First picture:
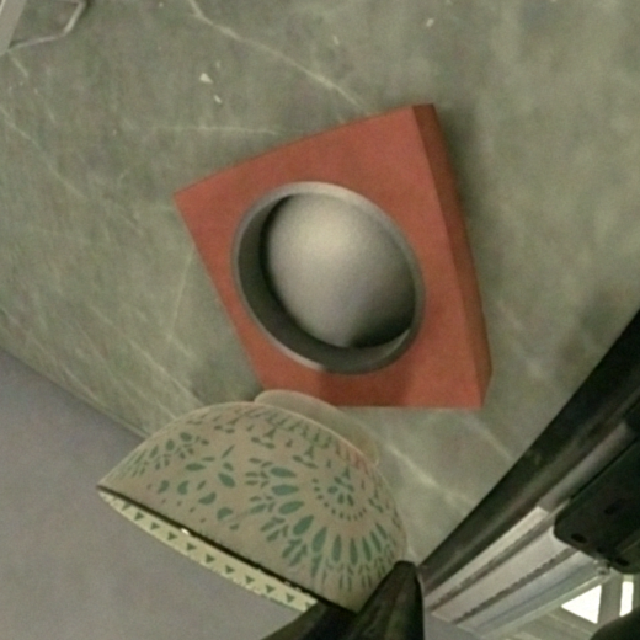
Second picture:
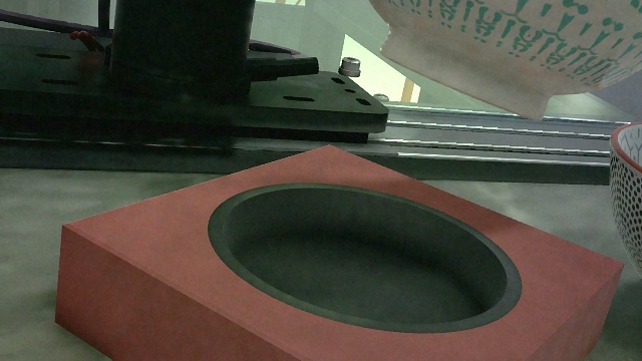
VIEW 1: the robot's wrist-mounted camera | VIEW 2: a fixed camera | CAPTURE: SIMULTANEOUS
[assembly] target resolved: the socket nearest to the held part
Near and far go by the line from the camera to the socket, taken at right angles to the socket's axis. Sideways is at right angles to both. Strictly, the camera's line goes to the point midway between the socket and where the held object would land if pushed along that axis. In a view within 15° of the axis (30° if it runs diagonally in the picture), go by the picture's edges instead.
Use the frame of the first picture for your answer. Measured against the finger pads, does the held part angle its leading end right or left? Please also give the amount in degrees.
14 degrees right

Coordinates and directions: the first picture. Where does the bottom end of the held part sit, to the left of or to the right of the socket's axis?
right

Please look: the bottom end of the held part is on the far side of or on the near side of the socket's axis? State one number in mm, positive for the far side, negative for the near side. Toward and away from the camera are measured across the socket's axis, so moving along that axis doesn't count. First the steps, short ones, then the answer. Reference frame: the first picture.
The first picture: leading end at (315, 432), socket at (319, 287)
The second picture: leading end at (458, 87), socket at (365, 246)
Let g be the gap along the axis, d the offset away from the first picture's camera, and s the offset to the right in the first picture
s ≈ 35.6 mm
In the first picture it looks 39.5 mm out along the axis: 0.61 g + 0.78 d - 0.12 s = 39.5
In the second picture it looks 53.7 mm out along the axis: 0.91 g + 0.07 d + 0.41 s = 53.7
Solving: g = 41.1 mm, d = 24.0 mm
So: 24.0

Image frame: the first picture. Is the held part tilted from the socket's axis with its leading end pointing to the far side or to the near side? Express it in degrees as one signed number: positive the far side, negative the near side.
-12
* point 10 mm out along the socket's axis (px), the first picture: (308, 297)
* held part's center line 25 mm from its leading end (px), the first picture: (287, 487)
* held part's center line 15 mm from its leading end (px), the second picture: (479, 41)
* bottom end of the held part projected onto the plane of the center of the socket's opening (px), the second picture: (429, 208)
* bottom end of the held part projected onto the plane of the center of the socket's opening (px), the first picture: (356, 372)
